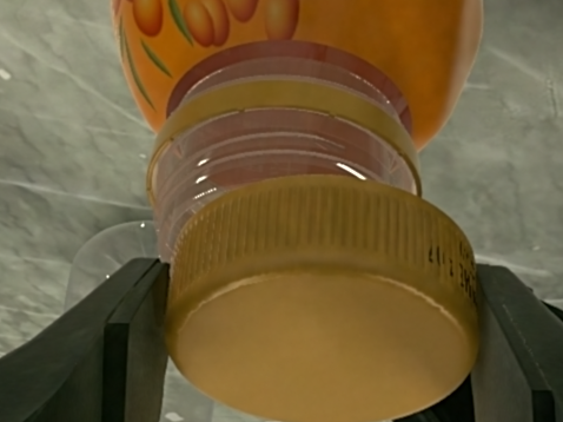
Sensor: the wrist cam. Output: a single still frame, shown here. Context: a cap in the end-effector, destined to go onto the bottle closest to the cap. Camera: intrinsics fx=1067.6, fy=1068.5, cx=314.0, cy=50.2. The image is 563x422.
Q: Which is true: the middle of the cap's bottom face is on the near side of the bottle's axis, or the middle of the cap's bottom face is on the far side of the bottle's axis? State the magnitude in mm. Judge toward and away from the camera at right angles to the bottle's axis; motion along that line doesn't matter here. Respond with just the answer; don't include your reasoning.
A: 4.1 mm to the near side
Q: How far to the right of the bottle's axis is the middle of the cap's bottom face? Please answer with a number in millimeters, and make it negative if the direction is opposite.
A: 6.1
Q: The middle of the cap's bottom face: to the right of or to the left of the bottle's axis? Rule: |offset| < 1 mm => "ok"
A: right
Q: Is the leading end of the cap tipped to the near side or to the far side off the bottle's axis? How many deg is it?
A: 1.0 deg to the far side
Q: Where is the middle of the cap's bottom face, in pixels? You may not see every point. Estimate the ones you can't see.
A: [323, 269]
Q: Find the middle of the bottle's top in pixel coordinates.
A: [279, 256]
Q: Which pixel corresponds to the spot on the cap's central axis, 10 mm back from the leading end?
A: [321, 336]
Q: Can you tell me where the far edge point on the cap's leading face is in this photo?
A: [317, 348]
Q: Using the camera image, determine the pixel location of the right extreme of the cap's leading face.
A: [473, 277]
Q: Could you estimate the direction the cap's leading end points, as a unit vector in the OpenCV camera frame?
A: [0.04, -0.69, 0.72]
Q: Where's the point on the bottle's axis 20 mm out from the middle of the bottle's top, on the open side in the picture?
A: [270, 389]
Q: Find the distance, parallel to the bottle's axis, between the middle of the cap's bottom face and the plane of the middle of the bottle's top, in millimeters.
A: 4.5 mm
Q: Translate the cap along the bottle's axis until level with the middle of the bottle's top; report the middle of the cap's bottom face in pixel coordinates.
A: [324, 241]
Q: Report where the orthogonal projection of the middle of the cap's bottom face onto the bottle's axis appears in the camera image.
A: [277, 284]
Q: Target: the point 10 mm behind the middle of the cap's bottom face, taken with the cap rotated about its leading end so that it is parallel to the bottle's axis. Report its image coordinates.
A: [321, 336]
